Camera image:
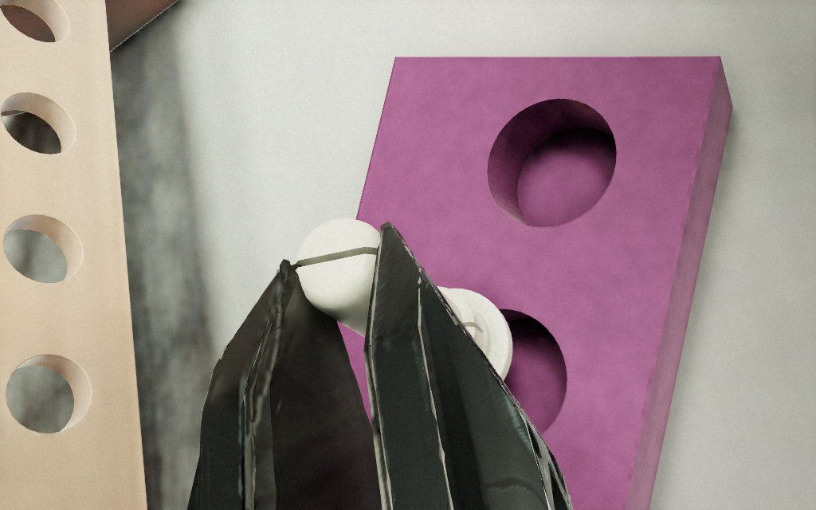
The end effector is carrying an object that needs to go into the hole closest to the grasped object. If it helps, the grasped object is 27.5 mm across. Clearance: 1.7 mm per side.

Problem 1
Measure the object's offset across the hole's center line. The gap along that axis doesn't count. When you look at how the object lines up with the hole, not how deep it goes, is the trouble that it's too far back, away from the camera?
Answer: Yes
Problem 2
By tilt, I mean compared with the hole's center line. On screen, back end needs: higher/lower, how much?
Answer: Lower, 12°
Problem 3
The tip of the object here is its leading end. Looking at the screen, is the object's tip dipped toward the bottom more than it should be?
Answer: Yes
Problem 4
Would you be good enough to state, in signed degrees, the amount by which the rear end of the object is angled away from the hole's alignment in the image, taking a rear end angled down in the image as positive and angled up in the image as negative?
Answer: -12°
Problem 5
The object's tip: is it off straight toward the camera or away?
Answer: Away, by 6°.
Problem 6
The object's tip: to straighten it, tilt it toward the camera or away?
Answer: Toward, by 6°.
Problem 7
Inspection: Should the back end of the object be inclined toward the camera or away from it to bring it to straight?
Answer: The back end should be inclined 6° away from the camera.
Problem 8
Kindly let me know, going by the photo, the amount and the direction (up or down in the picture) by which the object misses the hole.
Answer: Up, 5 mm
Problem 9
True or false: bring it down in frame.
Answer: True
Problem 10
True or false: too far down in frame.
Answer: False
